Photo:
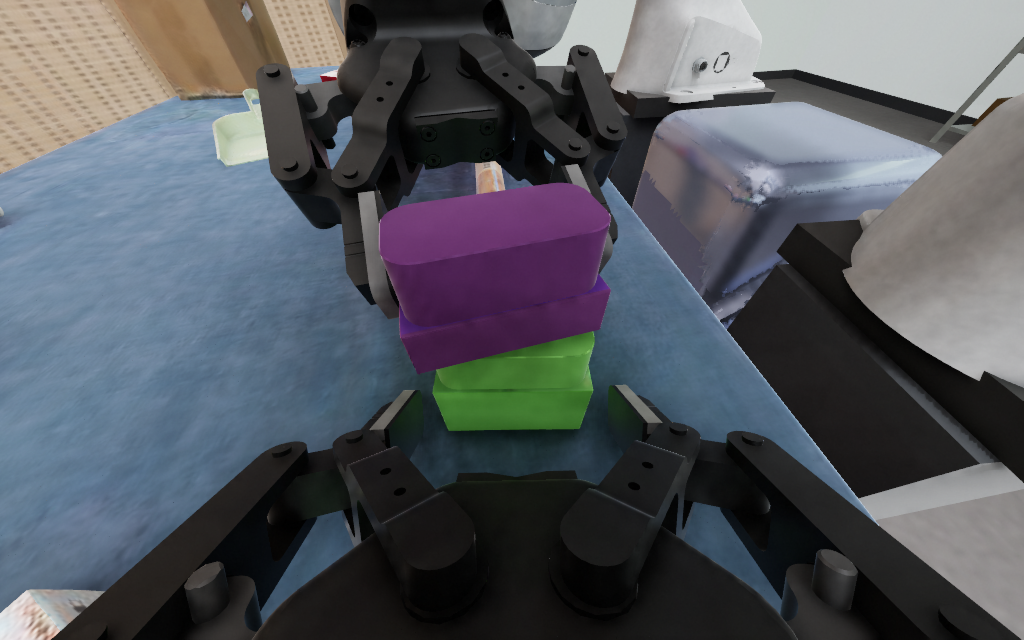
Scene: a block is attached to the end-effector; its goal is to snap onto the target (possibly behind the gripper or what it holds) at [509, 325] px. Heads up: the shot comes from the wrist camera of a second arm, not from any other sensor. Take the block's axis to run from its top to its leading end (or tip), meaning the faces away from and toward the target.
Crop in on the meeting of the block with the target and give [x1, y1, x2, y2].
[340, 100, 690, 450]
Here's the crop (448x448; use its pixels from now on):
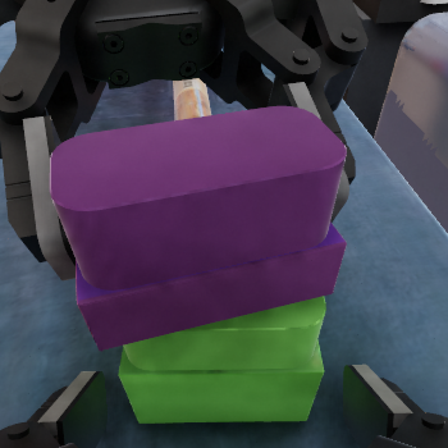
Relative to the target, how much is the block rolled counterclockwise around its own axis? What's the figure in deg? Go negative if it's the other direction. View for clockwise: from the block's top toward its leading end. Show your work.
Across its leading end, its midline runs from [94, 305] to [310, 257]
Matched to the target, that would run from [97, 282] to [318, 278]
So it's rolled about 16° counterclockwise
So: 16
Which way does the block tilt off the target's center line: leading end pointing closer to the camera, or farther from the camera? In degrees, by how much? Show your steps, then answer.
If it were straight, the block would be seen about 42° from end-on
It's seen about 43° from end-on
Its top leans 43 - 42 = 1° farther from the camera, so its leading end points closer to the camera
So: Closer, 1 degree
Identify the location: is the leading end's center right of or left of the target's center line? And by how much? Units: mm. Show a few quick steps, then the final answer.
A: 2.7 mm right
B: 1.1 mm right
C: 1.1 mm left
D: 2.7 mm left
Leading end at [207, 280], target at [217, 288]
Gap along the axis ≈ 2.8 mm
Pushed straight on, it lands at [208, 286]
Its miss has a component of 9.3 px left
Scale that way ≈ 3.41 px/mm
Offset = 9.3 / 3.41 = 2.7 mm
So: D
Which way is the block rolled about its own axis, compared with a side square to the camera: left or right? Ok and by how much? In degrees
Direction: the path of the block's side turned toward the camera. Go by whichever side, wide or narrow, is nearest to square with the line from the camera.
Right, 12 degrees
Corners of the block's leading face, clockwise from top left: [91, 266], [289, 225], [334, 295], [99, 352]
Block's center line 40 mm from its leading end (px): [199, 153]
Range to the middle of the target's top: 11.6 cm
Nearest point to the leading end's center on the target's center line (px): [217, 282]
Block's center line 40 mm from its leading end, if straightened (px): [198, 155]
